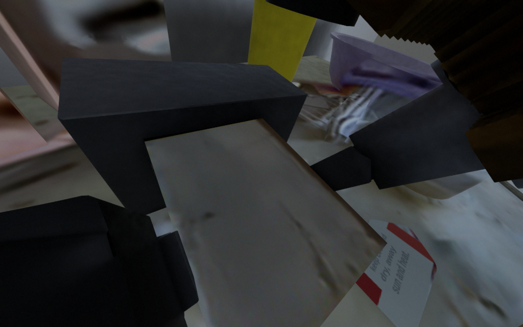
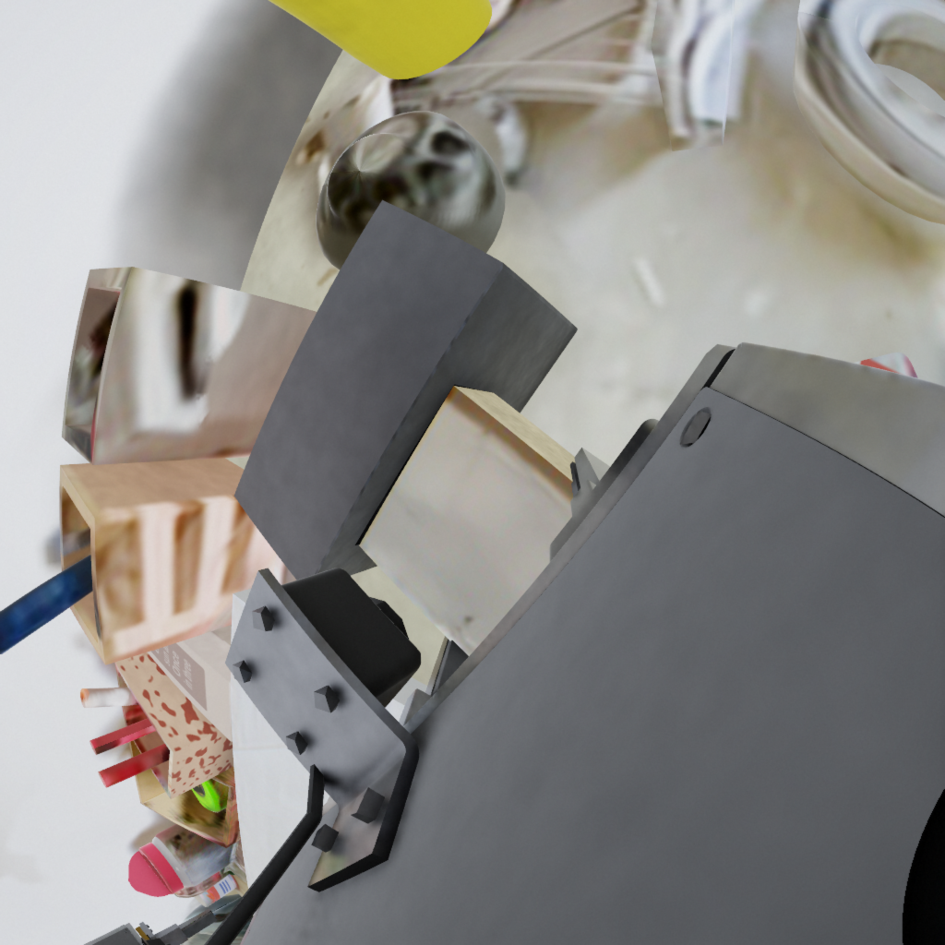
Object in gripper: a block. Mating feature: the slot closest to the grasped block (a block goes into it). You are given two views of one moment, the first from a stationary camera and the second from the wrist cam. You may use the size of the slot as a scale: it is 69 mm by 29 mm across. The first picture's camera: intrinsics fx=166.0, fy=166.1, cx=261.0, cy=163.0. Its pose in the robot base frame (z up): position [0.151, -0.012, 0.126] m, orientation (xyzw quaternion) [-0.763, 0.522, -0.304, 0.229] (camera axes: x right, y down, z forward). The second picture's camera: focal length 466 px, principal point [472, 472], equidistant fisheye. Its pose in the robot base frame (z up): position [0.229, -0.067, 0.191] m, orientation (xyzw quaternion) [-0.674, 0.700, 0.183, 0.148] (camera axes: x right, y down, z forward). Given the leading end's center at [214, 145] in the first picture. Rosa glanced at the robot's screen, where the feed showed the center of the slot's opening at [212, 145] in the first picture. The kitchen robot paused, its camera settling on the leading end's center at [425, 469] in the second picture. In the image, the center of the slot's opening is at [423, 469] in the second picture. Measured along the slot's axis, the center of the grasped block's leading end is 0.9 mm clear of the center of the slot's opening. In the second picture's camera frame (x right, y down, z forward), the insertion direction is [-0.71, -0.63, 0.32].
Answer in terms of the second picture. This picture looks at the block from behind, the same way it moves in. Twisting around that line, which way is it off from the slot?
Counterclockwise.
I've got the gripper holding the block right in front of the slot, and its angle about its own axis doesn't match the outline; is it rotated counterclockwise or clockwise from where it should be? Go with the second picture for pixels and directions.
It's rotated 2° counterclockwise from where it should be.
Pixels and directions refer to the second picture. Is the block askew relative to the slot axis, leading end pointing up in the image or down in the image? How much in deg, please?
0 degrees
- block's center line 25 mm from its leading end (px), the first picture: [232, 174]
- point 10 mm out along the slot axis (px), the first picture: [219, 156]
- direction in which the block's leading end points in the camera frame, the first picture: [-0.55, -0.68, 0.48]
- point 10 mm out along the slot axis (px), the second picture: [442, 487]
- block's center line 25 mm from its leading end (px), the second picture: [475, 515]
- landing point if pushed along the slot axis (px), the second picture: [423, 468]
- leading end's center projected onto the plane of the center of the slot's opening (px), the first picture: [213, 145]
